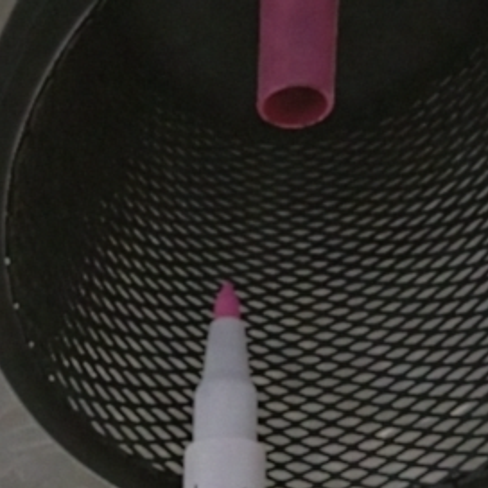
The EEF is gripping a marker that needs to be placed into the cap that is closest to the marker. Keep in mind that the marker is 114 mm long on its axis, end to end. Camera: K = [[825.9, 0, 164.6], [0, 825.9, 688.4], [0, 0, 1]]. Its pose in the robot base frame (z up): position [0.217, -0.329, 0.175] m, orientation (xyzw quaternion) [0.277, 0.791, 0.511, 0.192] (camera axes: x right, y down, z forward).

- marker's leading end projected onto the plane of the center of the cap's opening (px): (235, 72)
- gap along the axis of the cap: 27.6 mm
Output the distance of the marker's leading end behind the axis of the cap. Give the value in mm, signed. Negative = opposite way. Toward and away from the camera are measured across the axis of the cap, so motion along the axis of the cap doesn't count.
-7.9
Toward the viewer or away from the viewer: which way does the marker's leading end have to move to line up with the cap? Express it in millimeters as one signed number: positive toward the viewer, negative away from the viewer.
-7.9
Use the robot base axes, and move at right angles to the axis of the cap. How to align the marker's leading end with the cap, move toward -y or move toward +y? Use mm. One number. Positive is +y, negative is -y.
10.7
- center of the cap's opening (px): (295, 106)
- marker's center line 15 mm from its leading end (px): (225, 387)
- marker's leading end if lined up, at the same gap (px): (286, 305)
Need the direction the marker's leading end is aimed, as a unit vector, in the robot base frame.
[-0.19, -0.23, -0.95]
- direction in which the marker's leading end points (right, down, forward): [0.02, -0.99, 0.11]
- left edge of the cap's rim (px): (262, 107)
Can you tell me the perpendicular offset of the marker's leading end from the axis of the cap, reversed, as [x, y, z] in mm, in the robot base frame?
[-3.1, 10.7, -3.4]
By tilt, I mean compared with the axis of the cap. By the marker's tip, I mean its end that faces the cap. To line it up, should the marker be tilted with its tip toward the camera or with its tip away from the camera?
Tilt it 11° with its tip toward the camera.
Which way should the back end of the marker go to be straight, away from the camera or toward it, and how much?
Away from the camera, 11 degrees.
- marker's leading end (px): (227, 284)
